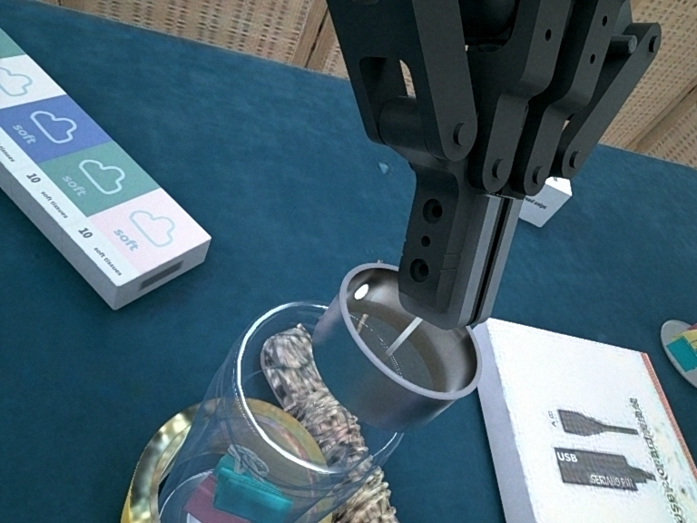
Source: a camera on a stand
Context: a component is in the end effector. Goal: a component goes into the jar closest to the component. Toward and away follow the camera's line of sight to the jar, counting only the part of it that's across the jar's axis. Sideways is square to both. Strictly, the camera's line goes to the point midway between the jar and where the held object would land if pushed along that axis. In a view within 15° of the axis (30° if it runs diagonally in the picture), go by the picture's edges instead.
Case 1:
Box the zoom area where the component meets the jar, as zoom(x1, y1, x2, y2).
zoom(190, 173, 540, 523)
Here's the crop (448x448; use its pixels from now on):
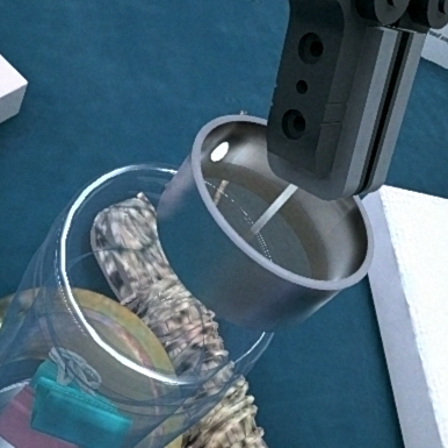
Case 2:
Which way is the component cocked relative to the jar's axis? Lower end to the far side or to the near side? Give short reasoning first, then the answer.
If it were straight, the component would be seen about 39° from end-on
It's seen about 50° from end-on
Its rear end leans 50 - 39 = 11° to the far side, so its lower end points to the near side
Answer: near side
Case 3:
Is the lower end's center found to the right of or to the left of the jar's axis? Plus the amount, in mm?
right, 9.8 mm
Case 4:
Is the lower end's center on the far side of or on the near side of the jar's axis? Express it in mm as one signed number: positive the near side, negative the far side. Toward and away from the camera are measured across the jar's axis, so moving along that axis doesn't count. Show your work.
Lower end at [239, 246], jar at [175, 262]
Gap along the axis ≈ 7.9 mm
Pushed straight in, it lands at [226, 260]
Its miss has a component of 35.5 px to the far side
Scale that way ≈ 3.22 px/mm
Offset = 35.5 / 3.22 = 11.0 mm
Answer: -11.0
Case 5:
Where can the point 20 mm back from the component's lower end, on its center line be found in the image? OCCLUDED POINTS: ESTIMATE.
[283, 198]
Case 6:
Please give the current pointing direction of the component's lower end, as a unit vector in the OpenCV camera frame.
[-0.49, 0.68, 0.55]
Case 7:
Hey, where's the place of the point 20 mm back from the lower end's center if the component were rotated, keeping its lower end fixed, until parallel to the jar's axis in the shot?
[275, 206]
